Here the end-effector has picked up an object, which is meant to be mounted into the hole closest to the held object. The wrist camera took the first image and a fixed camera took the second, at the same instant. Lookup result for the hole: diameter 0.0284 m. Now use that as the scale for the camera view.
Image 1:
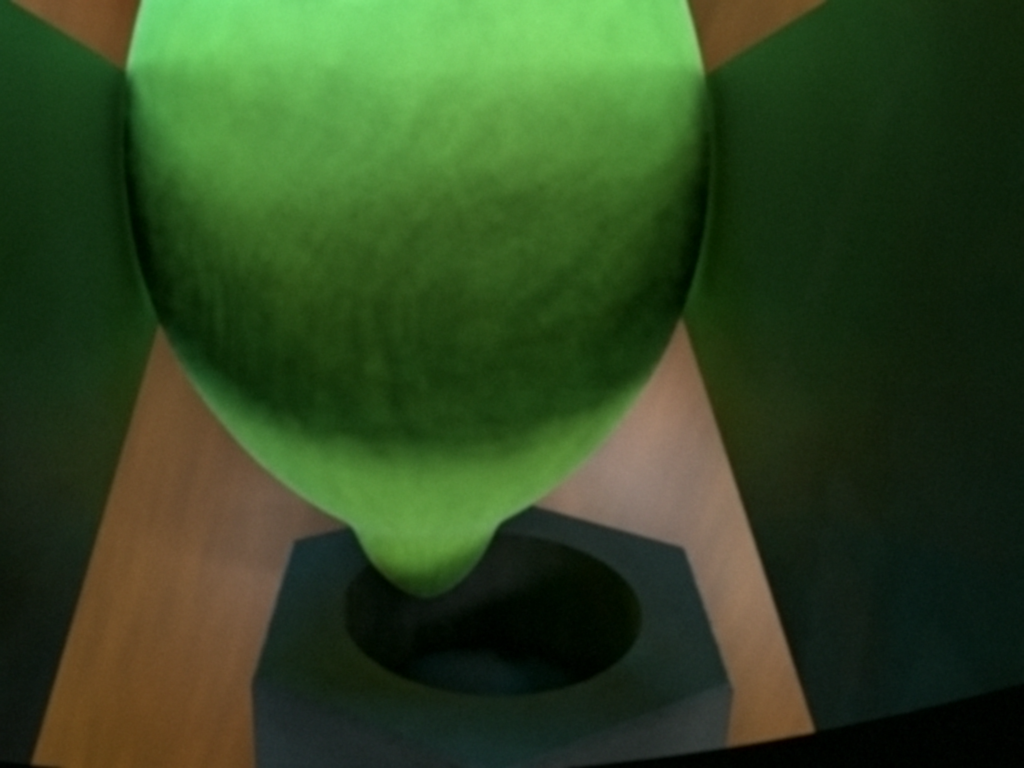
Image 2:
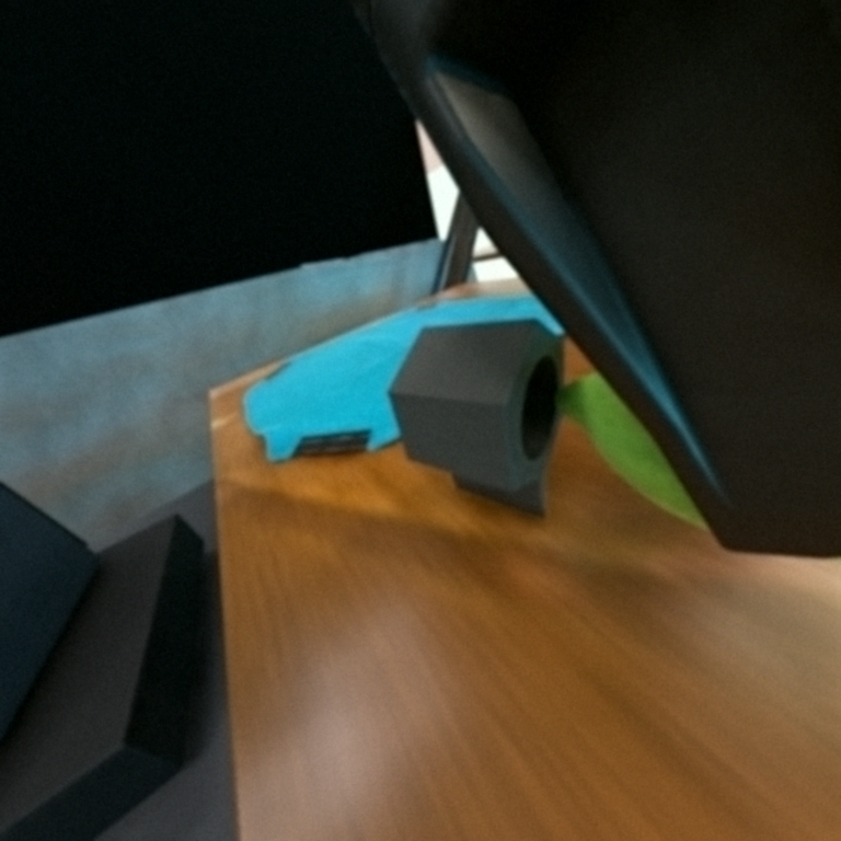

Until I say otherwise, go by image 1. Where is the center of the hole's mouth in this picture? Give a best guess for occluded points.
(492, 604)
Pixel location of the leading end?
(426, 593)
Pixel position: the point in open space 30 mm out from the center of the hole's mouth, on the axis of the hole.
(504, 302)
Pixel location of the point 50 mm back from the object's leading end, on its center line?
(418, 36)
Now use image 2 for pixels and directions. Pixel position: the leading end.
(555, 397)
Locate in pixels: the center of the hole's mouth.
(541, 409)
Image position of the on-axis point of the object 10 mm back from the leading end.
(596, 402)
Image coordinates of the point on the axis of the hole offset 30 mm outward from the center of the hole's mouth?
(695, 426)
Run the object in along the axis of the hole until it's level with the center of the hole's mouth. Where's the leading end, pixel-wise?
(549, 396)
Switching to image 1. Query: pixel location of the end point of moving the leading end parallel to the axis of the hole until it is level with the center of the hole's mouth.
(426, 606)
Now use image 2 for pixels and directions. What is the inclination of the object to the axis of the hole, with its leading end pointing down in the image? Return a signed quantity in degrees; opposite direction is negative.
-2
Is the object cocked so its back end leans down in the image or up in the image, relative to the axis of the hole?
down
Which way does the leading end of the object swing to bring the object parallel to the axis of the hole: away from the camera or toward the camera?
away
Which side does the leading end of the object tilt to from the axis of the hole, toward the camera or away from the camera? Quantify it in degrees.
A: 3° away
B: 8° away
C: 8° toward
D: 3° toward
D
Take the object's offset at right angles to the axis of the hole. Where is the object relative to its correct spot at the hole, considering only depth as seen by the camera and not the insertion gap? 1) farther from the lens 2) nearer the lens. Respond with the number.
1
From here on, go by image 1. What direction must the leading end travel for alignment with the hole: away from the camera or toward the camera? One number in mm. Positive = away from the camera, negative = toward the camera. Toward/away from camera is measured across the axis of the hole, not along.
1
